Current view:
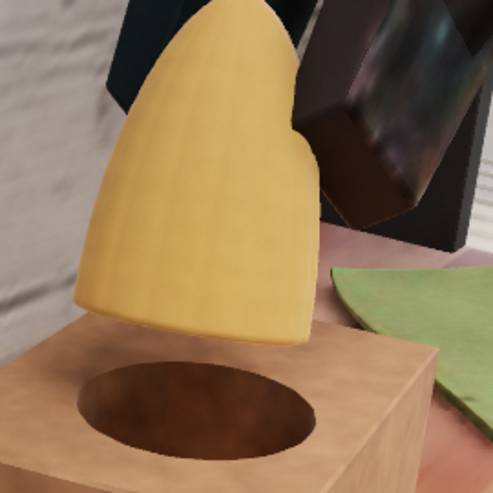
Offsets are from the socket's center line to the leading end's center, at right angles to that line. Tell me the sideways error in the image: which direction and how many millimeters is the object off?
Left, 1.8 mm
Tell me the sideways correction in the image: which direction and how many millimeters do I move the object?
Right, 1.8 mm
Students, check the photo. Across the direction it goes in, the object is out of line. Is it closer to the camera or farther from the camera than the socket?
Farther
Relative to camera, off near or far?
Far
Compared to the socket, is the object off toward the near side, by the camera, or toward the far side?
Toward the far side, 3.2 mm.
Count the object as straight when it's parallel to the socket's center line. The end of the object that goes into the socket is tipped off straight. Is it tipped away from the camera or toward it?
toward
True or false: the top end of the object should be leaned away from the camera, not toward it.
False
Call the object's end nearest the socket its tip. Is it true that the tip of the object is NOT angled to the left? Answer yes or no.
no
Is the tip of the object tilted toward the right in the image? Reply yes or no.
no
